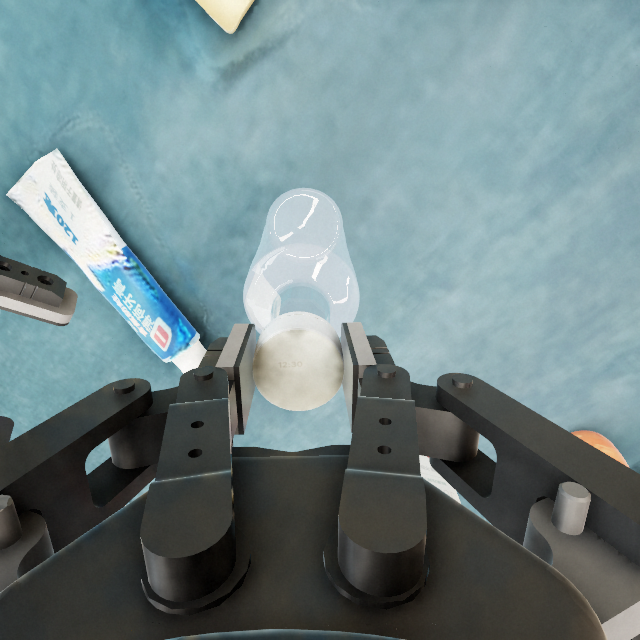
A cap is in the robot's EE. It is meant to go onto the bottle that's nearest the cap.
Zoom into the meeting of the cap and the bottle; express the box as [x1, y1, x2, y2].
[230, 270, 380, 420]
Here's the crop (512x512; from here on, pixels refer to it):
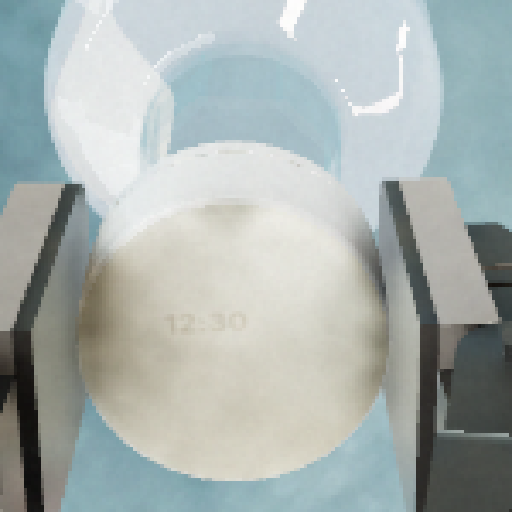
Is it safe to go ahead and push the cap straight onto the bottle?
No. Tilt the cap's rear end 5.5 deg further from the camera, pivoting on its leading end. Then slide it straight on.
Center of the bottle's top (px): (239, 189)
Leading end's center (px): (236, 276)
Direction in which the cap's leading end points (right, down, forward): [-0.03, -0.35, 0.94]
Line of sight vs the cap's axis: 24.7 deg
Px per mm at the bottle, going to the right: 8.2
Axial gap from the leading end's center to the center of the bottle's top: 22 mm
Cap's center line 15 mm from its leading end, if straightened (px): (231, 351)
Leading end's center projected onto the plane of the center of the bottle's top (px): (241, 187)
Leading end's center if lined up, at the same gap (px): (234, 278)
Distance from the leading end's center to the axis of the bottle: 0 mm
